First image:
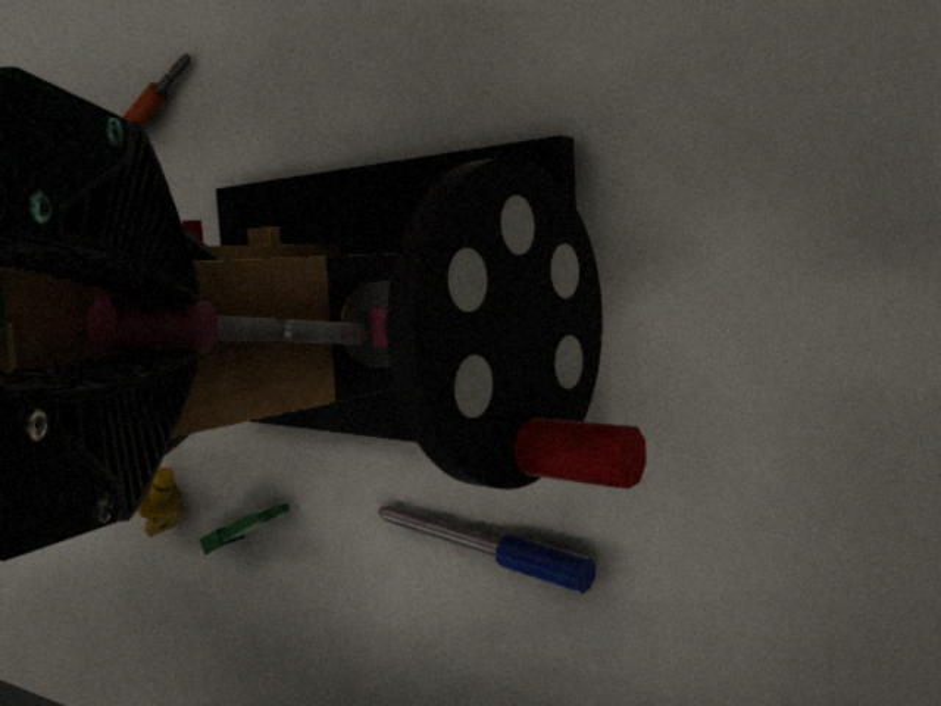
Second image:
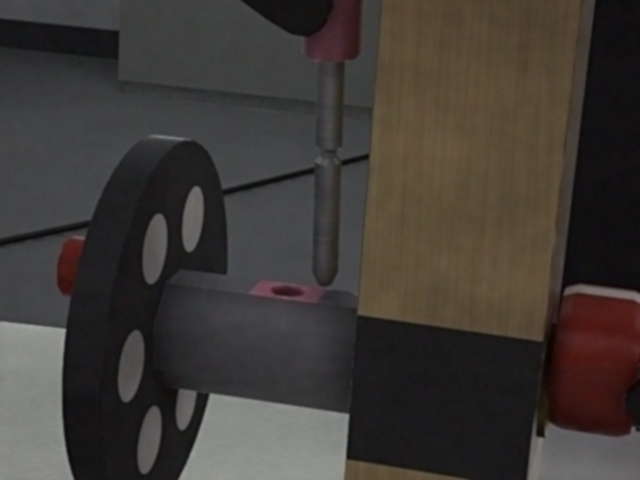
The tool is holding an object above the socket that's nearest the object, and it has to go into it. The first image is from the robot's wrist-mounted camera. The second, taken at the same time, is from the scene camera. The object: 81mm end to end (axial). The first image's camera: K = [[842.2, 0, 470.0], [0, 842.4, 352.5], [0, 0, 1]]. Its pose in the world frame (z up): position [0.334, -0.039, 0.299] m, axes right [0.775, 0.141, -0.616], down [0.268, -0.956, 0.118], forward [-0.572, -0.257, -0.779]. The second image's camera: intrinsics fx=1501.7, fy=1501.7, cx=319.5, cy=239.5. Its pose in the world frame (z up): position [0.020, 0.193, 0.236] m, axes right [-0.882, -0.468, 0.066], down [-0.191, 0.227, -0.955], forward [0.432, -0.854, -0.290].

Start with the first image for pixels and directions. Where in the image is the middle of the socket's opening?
(391, 328)

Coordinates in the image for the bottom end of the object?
(365, 333)

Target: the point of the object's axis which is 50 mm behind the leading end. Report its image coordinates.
(221, 328)

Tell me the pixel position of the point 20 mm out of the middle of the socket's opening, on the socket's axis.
(340, 335)

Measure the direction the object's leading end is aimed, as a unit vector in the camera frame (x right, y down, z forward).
[0.61, 0.01, 0.79]

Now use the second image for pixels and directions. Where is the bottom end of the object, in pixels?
(324, 284)

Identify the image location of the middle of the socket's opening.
(287, 291)

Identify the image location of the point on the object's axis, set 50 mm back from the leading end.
(330, 77)

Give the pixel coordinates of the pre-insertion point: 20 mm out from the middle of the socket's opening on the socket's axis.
(293, 208)

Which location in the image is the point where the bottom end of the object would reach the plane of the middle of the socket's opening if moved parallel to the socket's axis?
(324, 294)

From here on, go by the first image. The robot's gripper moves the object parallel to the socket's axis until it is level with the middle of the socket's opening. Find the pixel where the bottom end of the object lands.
(371, 333)

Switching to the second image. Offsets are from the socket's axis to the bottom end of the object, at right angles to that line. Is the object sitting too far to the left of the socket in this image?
No

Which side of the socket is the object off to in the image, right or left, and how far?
Right, 8.4 mm

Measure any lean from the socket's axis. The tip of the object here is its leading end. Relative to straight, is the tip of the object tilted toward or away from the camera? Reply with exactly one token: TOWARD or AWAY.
AWAY

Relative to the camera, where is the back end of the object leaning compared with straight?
Toward the camera

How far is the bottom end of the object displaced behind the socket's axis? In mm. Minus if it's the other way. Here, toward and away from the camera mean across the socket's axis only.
-0.4

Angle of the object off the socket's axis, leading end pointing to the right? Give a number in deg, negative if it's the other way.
2

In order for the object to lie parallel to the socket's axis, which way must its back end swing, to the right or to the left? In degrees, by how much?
Right, 2 degrees
